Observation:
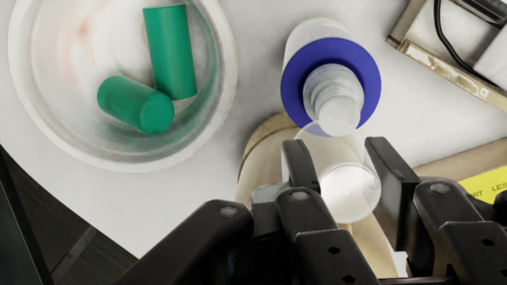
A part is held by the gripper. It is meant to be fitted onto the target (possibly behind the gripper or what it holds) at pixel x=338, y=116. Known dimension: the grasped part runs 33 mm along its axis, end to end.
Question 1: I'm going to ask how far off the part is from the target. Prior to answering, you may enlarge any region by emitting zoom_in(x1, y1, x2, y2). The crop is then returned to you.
zoom_in(250, 60, 400, 210)
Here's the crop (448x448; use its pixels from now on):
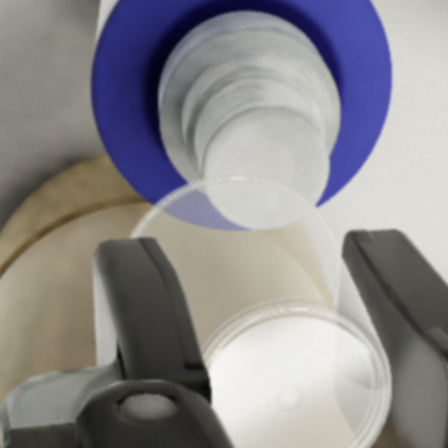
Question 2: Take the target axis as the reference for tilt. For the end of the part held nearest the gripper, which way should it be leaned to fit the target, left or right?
left
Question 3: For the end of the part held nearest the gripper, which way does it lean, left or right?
right
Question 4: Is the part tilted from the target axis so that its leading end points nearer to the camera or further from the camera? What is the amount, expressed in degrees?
Nearer, 2.8°
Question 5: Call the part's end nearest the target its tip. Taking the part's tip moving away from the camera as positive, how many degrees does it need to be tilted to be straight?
2.8°
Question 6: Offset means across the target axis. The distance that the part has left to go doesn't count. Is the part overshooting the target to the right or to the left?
left
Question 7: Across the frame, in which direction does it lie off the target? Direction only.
left
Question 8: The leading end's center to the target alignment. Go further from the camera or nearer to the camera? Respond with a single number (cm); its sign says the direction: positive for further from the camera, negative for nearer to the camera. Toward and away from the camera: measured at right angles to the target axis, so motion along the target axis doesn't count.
-0.5
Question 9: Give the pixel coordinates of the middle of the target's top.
[265, 169]
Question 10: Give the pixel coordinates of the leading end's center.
[229, 281]
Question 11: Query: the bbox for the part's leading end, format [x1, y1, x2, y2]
[115, 172, 341, 385]
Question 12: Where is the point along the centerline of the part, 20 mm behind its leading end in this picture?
[263, 347]
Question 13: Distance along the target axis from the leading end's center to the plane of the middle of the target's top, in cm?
2.7 cm
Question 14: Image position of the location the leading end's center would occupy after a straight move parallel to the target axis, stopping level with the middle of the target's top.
[217, 215]
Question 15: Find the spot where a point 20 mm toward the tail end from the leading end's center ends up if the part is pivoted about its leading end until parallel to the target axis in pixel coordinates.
[239, 344]
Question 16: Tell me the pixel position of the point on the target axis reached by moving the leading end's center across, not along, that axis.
[283, 230]
